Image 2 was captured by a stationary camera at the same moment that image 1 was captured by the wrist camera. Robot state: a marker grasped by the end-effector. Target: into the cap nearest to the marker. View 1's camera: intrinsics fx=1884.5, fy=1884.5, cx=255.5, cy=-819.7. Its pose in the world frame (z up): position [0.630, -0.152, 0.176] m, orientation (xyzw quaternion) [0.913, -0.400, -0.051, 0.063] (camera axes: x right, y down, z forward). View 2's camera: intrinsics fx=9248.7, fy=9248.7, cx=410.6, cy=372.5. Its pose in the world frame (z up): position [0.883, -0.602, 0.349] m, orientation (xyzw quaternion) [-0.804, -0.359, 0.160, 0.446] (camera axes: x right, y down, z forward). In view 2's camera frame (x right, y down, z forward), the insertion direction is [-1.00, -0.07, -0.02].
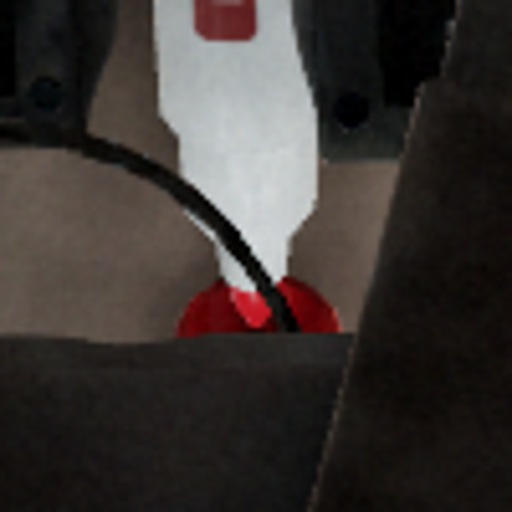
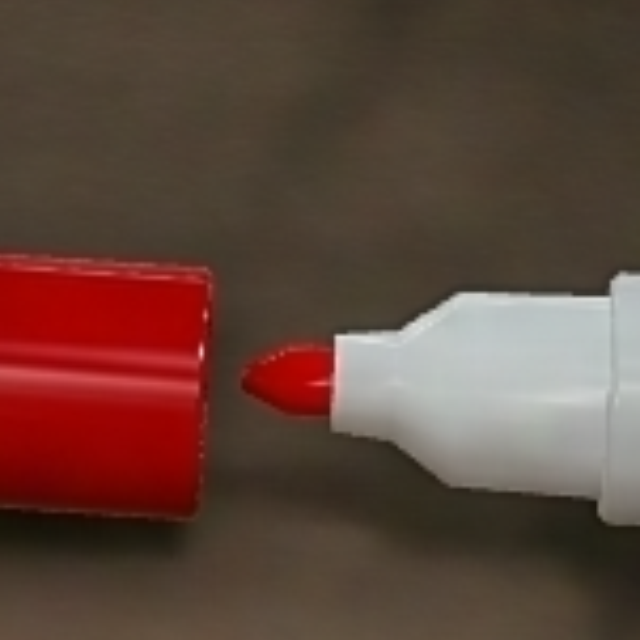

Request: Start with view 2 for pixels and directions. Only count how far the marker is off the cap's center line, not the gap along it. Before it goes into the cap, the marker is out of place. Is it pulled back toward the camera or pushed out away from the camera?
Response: Pulled back
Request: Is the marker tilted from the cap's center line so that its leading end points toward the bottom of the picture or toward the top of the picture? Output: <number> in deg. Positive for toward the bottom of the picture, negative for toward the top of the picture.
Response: 0.6
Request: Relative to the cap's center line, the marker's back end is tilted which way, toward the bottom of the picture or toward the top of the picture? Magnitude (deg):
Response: 0.6° up
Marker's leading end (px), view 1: (256, 321)
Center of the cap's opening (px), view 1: (257, 330)
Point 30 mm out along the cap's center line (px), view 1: (243, 54)
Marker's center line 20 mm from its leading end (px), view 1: (247, 138)
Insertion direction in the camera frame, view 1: [0.04, 0.99, 0.15]
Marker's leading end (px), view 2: (243, 378)
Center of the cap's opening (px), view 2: (205, 394)
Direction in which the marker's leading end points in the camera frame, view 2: [-1.00, -0.05, -0.01]
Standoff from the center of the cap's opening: 2 mm
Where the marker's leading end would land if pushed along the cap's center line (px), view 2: (206, 375)
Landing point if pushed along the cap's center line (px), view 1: (257, 343)
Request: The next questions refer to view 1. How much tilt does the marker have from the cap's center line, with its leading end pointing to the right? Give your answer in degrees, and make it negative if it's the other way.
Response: -0.1
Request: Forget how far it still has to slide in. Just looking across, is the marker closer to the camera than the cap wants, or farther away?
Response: closer
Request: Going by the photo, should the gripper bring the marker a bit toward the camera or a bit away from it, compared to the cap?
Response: A bit away from the camera, 2 mm.
